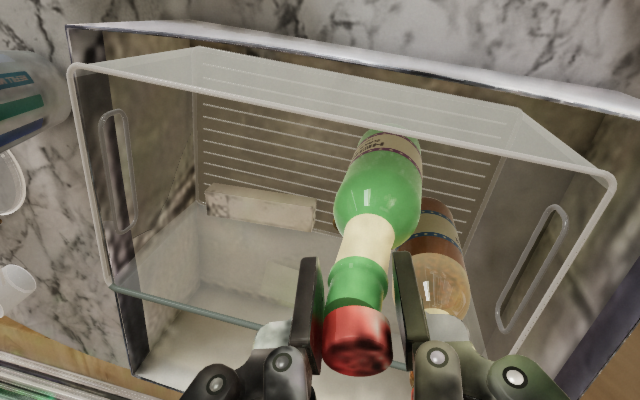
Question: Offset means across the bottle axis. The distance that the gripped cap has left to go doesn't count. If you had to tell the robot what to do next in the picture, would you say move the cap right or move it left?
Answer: I'd say move it left.
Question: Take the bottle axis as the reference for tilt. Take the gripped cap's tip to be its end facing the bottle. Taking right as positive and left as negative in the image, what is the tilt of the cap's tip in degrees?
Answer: -7°
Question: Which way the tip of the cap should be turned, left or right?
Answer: It should be turned to the right.
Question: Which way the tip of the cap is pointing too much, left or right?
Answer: It points too much to the left.
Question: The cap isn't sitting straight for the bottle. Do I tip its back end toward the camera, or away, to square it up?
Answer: Toward
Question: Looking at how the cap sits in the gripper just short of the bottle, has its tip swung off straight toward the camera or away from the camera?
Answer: Its tip has swung 9° toward the camera.
